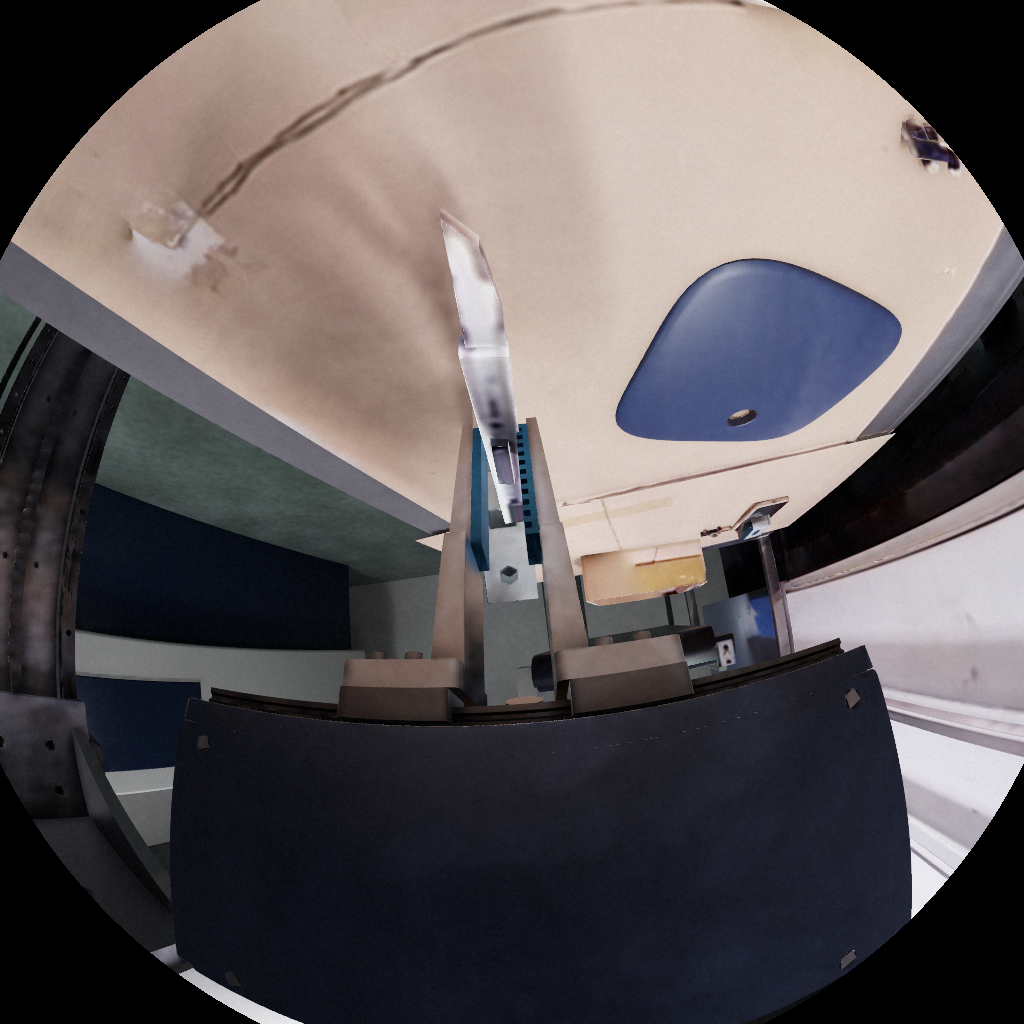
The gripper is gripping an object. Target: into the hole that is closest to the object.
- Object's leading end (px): [516, 515]
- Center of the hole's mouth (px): [502, 518]
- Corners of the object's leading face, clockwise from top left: [503, 509], [528, 506], [530, 521], [505, 524]
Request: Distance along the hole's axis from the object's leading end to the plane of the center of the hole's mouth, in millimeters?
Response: Can't tell exactly when looking along the axis: probably 0 to 9 mm. A look from the side would settle it.
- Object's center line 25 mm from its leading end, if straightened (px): [518, 514]
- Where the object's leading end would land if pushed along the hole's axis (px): [516, 515]
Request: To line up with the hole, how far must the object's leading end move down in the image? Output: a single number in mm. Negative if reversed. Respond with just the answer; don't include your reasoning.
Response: 1.3
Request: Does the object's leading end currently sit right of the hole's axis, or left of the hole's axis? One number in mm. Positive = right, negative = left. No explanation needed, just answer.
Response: 7.8
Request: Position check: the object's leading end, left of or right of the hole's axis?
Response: Right
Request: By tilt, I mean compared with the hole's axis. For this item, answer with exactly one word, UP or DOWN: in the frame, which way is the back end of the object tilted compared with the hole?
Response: UP
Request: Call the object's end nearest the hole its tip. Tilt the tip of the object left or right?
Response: Left
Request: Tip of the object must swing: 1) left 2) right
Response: 1
